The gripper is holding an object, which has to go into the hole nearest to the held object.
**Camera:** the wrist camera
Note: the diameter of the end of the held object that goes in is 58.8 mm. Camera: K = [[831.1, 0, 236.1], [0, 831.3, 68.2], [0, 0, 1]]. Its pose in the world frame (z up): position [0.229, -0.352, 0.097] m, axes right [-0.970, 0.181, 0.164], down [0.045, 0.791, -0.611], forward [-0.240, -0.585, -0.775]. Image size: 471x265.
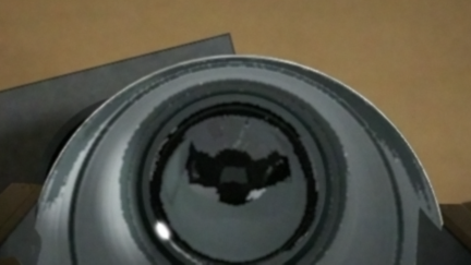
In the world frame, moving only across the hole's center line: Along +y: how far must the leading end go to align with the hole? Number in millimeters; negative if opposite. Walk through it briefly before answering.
Move right ≈ -31.2 mm, along [-0.97, 0.19, 0.17]
Move toward the bottom of the picture ≈ 0.5 mm, along [0.09, 0.90, -0.43]
y: -31.2 × 0.19 + 0.5 × 0.9 = -5.5 mm
So: -5.5

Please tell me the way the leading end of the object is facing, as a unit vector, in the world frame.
[-0.23, -0.58, -0.78]

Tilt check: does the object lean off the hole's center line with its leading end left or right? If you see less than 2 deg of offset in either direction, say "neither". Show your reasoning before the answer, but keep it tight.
Leading end at [234, 185]
50 mm back along its center line: [235, 214]
If it were straight, that would be at [230, 168]
The difference has a component of 4.7 px right
At about 4.55 px/mm, that's 4.7 / 4.55 = 1.0 mm
Its back end leans asin(1.0 / 50) = 1° that way, so its leading end points left
So: neither

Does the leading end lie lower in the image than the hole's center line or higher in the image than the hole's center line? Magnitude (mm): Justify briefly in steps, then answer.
Leading end at [234, 185], hole at [132, 192]
Gap along the axis ≈ 20.3 mm
Pushed straight in, it lands at [235, 190]
Its miss has a component of 1.8 px toward the top of the picture
Scale that way ≈ 3.33 px/mm
Offset = 1.8 / 3.33 = 0.5 mm
So: higher, 0.5 mm

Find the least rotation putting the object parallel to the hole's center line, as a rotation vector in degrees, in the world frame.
[11, -1, -3]

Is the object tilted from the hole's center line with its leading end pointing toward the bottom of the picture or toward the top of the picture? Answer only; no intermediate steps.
up

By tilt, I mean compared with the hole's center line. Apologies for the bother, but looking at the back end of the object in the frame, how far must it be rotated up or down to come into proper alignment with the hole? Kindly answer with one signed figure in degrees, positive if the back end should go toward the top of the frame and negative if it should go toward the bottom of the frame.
+12°

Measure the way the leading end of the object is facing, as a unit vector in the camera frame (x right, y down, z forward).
[-0.01, 0.01, 1.00]

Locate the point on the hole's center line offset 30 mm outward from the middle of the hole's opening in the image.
[117, 184]

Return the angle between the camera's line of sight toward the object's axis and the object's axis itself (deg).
7 deg

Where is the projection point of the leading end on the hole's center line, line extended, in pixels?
[122, 187]
